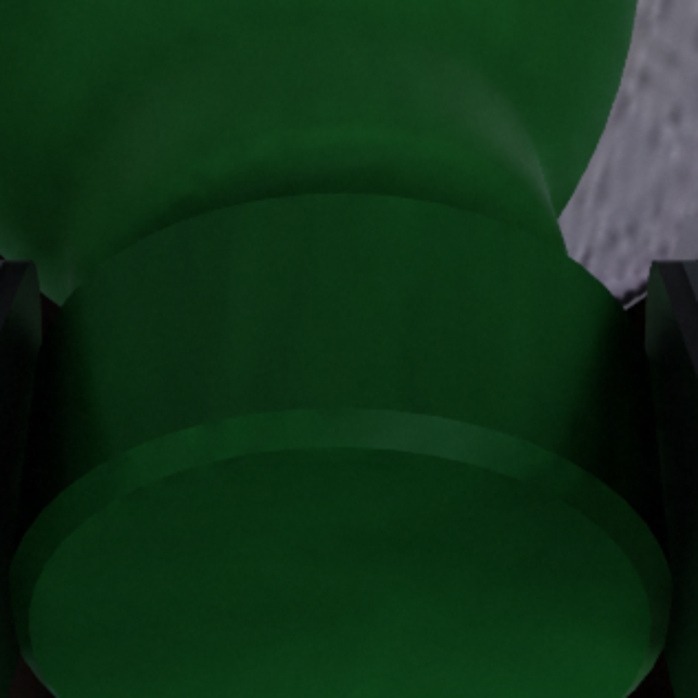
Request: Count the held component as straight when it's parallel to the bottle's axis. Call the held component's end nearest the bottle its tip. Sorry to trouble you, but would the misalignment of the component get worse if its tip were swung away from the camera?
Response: No
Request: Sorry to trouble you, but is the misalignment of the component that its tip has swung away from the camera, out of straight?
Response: No
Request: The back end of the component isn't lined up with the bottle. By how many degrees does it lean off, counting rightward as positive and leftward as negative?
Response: -9°
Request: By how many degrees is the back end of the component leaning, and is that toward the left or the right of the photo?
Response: 9°, toward the left.
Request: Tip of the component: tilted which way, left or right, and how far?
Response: 9° to the right
